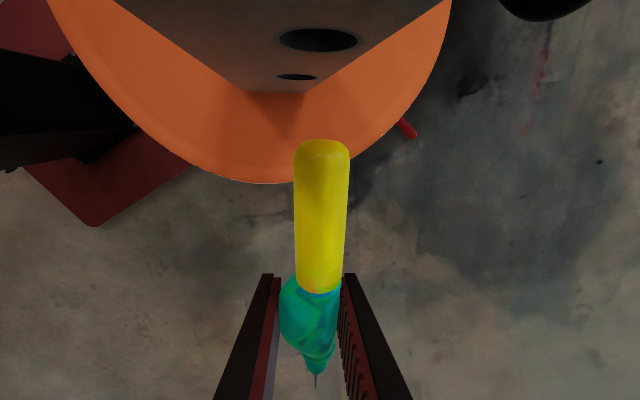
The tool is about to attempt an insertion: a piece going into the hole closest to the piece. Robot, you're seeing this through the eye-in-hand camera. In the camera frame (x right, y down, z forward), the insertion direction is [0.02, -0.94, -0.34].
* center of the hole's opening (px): (318, 41)
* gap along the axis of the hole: 23.5 mm
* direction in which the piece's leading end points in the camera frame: [0.02, -0.88, -0.48]
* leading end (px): (322, 141)
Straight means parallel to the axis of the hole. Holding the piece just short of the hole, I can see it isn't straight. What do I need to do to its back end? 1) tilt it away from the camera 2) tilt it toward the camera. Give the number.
2
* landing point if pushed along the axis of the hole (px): (324, 37)
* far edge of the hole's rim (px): (318, 51)
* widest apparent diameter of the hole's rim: 79 px
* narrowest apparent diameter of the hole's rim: 23 px
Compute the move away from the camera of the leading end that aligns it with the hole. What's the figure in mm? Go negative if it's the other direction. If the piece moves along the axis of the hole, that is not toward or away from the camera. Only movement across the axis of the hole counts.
+3.6
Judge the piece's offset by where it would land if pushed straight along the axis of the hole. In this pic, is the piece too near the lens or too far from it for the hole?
Too near
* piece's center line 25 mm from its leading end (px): (320, 220)
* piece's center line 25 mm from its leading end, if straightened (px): (319, 226)
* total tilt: 9°
